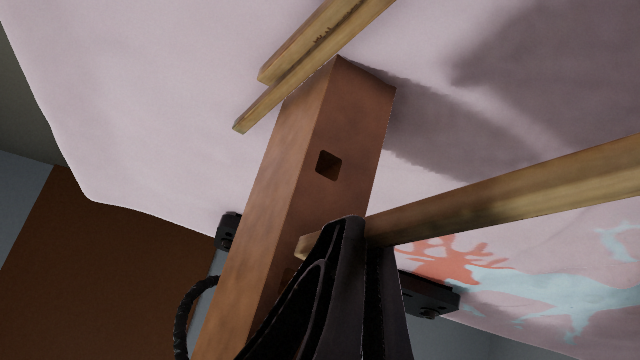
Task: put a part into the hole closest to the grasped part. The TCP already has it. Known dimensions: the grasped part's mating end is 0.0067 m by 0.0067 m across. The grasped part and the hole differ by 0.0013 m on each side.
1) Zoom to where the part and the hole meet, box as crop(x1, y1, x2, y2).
crop(190, 140, 370, 320)
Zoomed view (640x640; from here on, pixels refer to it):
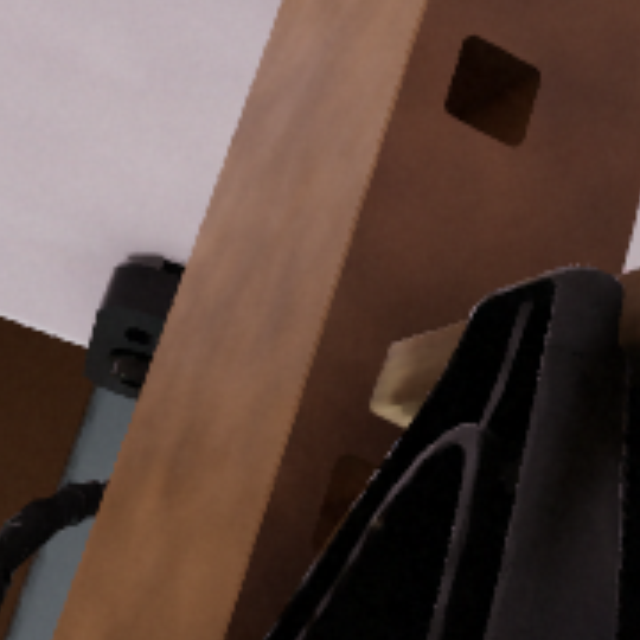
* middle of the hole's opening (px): [368, 518]
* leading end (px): [407, 391]
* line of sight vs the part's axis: 29°
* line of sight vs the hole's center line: 28°
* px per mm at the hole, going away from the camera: 10.2
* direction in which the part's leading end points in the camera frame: [-0.50, 0.24, 0.83]
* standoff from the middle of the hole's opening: 8.3 mm
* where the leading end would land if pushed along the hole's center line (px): [363, 405]

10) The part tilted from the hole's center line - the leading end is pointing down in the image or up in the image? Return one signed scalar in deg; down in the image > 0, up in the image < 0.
-1

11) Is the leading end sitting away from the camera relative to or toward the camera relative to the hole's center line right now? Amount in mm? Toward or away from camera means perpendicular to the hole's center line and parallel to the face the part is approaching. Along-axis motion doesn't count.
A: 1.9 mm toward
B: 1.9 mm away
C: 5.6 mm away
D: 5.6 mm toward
B

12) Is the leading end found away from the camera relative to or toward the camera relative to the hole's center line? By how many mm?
away, 1.9 mm
